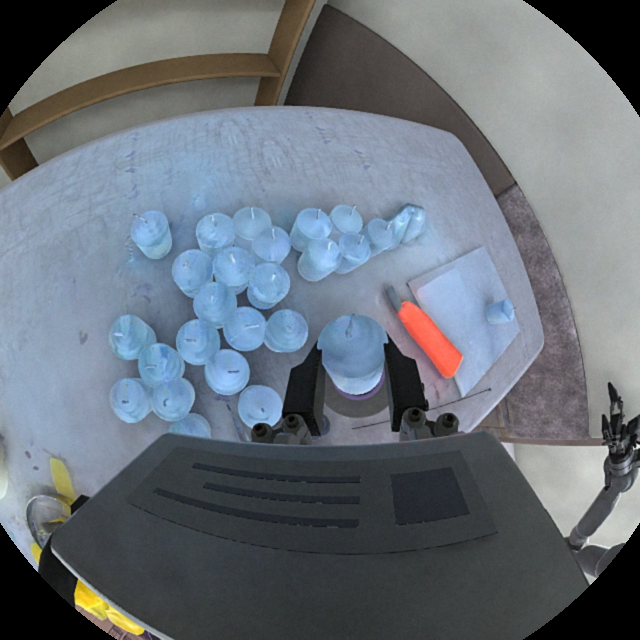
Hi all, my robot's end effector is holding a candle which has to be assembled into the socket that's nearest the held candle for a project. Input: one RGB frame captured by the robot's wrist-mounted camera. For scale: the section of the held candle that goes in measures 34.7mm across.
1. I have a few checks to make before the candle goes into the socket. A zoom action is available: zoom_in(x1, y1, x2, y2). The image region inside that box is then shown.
zoom_in(280, 280, 420, 420)
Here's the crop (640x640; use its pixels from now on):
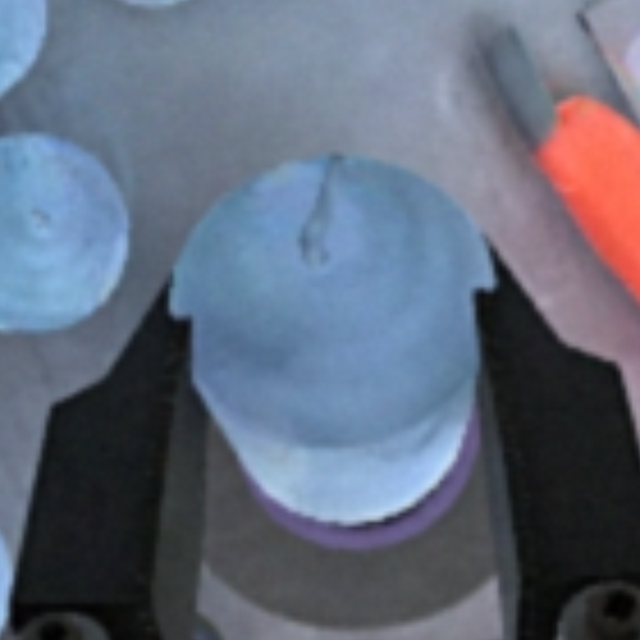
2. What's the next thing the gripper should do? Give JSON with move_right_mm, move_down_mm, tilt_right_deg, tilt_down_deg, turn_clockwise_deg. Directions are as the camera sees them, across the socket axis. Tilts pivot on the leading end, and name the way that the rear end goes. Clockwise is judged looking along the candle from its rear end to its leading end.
{"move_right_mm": -0.5, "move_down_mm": -2.6, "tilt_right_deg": 0, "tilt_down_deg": 14, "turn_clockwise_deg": 0}
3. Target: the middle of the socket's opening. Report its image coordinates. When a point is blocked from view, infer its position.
(356, 426)
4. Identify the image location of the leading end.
(350, 417)
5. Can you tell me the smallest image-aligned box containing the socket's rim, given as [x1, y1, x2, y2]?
[254, 325, 459, 529]
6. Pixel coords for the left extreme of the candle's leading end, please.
(236, 421)
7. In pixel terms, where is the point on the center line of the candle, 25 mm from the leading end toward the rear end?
(339, 345)
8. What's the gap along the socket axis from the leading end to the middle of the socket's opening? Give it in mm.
Unclear from nearly end-on: about 24 to 46 mm. A look from the side would settle it.
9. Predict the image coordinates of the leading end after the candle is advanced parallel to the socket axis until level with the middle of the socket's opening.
(360, 440)
